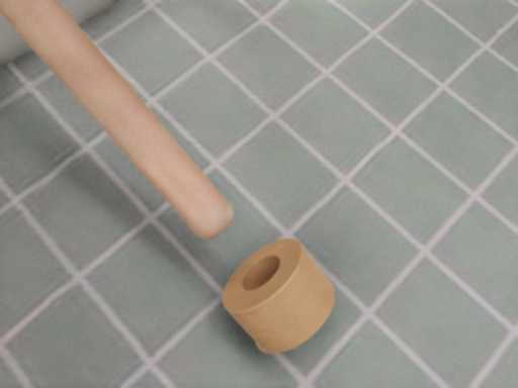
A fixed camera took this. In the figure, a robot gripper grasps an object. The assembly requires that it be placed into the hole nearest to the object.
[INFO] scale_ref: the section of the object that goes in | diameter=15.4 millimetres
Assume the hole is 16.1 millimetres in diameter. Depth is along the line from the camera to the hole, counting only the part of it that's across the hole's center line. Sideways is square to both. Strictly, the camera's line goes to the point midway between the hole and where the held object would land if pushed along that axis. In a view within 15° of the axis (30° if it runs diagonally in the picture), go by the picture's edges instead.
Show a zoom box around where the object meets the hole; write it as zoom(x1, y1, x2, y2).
zoom(90, 70, 320, 300)
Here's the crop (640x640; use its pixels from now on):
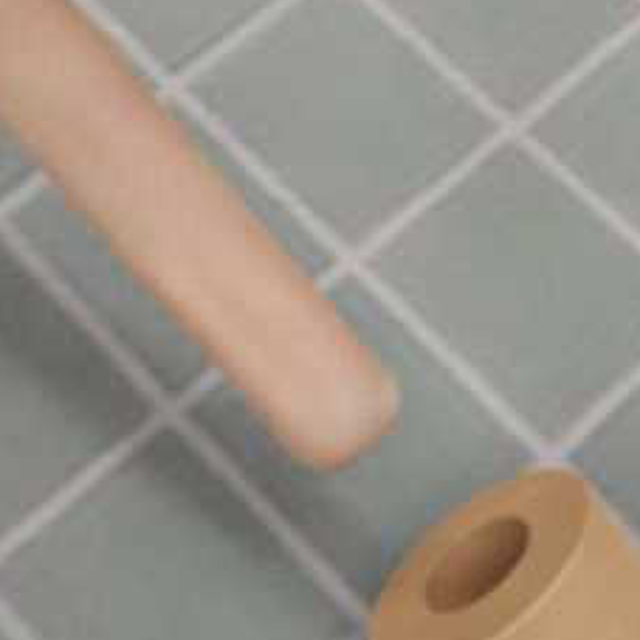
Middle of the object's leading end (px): (365,441)
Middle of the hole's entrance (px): (476,563)
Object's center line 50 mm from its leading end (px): (86,121)
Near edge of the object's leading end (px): (373,451)
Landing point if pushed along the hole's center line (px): (458,551)
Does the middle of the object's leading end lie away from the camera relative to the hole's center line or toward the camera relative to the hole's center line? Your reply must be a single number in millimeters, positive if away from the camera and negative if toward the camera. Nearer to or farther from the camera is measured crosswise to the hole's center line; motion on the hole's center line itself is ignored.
+5.7
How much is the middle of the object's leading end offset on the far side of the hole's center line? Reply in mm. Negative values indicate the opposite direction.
+5.7
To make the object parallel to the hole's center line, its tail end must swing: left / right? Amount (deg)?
Right, 0.7°
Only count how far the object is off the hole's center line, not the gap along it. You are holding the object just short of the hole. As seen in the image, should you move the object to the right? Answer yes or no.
Yes
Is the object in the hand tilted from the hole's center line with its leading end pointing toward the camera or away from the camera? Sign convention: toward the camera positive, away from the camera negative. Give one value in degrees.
+6.2
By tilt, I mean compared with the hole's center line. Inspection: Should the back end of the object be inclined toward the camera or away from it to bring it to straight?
The back end should be inclined 6.2° toward the camera.
